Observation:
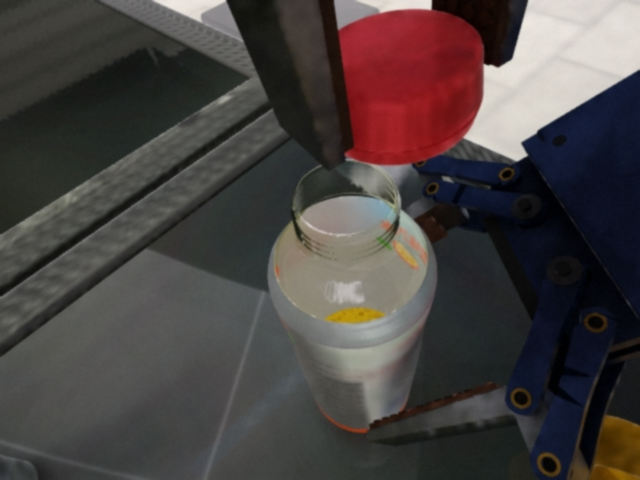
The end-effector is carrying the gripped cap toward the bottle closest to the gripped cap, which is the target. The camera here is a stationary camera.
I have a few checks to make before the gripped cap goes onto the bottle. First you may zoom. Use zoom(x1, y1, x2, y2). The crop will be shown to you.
zoom(250, 0, 570, 320)
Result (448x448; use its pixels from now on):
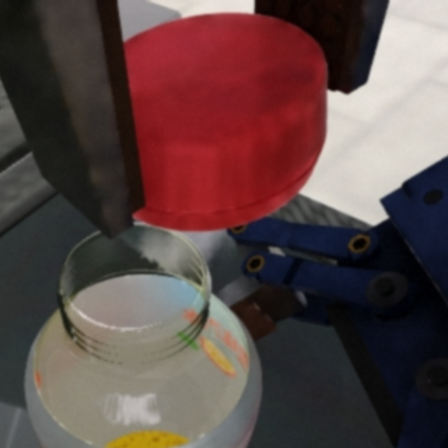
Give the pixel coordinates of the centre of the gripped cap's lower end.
(204, 163)
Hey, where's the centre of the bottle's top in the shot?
(131, 273)
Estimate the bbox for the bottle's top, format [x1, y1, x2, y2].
[58, 222, 207, 332]
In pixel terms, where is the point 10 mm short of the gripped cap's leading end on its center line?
(202, 113)
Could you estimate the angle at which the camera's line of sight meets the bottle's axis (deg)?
43
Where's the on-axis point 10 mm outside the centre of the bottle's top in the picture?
(128, 236)
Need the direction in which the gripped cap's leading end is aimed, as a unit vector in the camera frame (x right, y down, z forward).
[0.19, 0.59, 0.79]
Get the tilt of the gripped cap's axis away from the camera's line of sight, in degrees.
53
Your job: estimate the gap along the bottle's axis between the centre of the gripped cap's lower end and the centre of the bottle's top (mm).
18.5
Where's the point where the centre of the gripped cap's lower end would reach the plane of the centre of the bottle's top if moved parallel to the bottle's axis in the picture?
(200, 238)
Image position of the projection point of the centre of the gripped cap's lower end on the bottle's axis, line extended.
(125, 200)
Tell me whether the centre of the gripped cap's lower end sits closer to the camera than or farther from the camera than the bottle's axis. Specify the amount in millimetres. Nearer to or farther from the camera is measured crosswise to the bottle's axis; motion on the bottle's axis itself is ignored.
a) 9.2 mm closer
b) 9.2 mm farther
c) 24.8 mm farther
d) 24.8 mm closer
b
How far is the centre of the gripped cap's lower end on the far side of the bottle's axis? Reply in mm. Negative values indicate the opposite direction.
9.2
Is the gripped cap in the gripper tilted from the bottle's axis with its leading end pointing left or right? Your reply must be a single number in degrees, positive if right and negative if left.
4
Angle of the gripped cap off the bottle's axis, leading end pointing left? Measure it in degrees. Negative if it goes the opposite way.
-4
